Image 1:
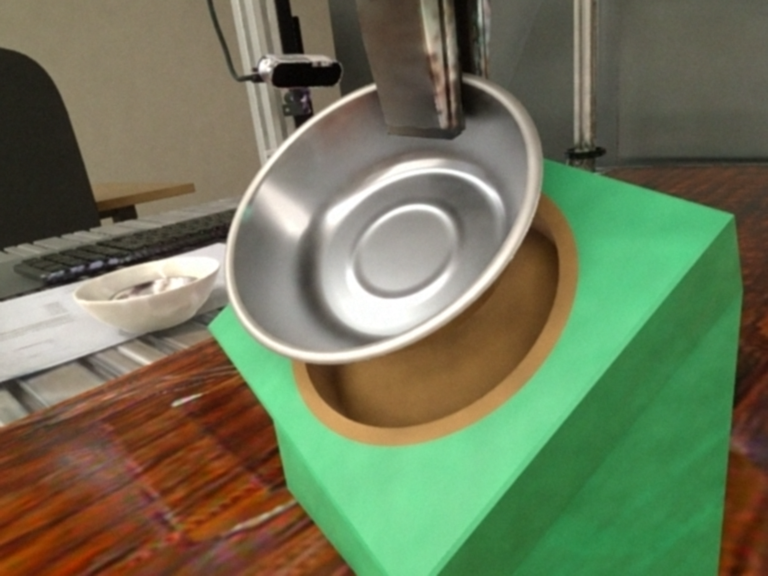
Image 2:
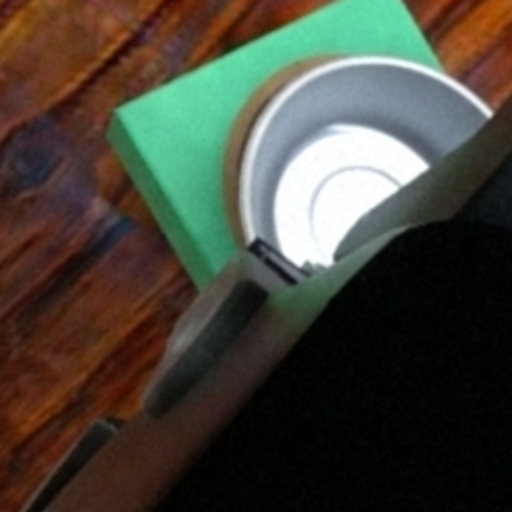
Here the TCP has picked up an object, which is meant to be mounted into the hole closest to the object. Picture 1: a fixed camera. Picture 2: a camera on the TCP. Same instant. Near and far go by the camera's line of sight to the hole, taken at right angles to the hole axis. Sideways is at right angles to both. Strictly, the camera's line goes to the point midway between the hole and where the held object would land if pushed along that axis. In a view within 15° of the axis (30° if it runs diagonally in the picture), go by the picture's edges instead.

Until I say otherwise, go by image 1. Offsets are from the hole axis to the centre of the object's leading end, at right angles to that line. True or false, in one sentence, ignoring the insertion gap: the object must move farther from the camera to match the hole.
False, it must not move farther from the camera.
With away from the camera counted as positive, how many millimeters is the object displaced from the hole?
10.0 mm
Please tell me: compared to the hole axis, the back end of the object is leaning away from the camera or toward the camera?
toward
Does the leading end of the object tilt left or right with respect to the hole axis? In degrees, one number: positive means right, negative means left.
-1
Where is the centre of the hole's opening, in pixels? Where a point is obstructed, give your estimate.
(417, 292)
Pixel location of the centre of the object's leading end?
(404, 251)
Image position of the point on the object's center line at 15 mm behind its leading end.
(377, 216)
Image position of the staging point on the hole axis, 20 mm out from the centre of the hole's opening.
(374, 242)
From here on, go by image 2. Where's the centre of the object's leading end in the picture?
(364, 223)
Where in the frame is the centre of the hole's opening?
(357, 185)
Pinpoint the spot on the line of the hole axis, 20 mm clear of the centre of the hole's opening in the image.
(395, 171)
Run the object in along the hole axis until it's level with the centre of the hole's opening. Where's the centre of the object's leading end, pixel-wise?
(357, 225)
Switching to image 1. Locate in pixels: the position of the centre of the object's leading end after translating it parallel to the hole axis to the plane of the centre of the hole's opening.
(412, 260)
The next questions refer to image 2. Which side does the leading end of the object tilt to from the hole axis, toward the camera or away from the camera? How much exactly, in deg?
1 deg away
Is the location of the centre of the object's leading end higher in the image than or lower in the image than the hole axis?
lower
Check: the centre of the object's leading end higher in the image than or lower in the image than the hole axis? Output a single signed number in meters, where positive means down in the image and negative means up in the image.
0.0102
